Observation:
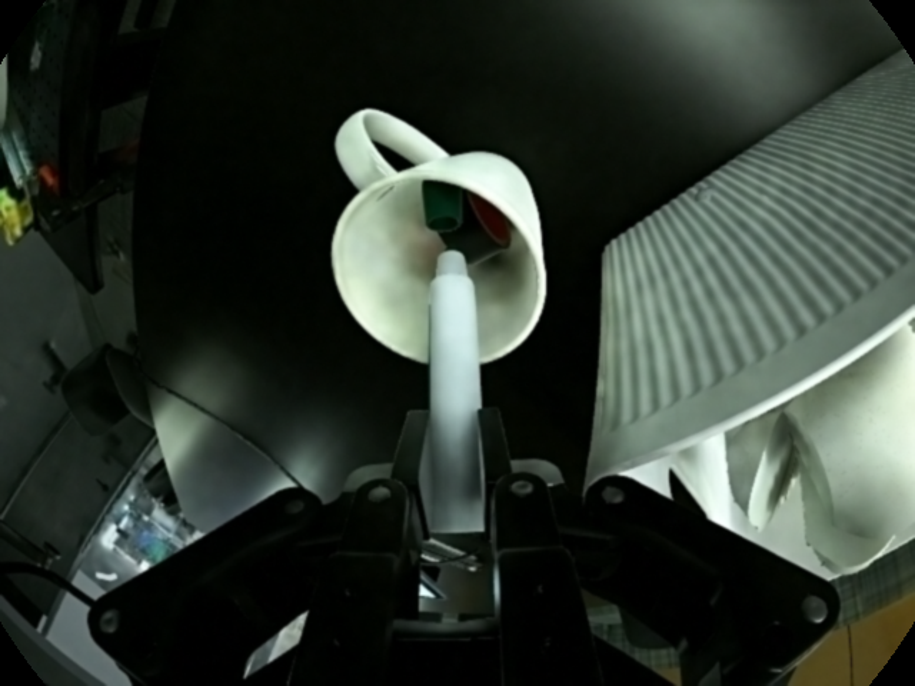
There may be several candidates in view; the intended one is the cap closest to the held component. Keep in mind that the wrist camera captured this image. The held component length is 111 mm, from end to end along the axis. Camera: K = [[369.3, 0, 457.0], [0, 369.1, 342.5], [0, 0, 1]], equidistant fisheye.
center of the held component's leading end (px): (451, 245)
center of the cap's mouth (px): (443, 224)
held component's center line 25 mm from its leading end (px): (452, 294)
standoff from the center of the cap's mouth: 13 mm
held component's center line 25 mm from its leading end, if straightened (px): (452, 301)
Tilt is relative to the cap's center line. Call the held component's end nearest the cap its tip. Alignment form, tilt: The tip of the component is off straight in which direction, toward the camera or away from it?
The tip is off straight by 17° away from the camera.
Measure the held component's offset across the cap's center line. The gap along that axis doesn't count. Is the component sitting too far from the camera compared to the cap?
No
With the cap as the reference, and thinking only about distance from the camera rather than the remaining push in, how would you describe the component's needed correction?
Further from the camera
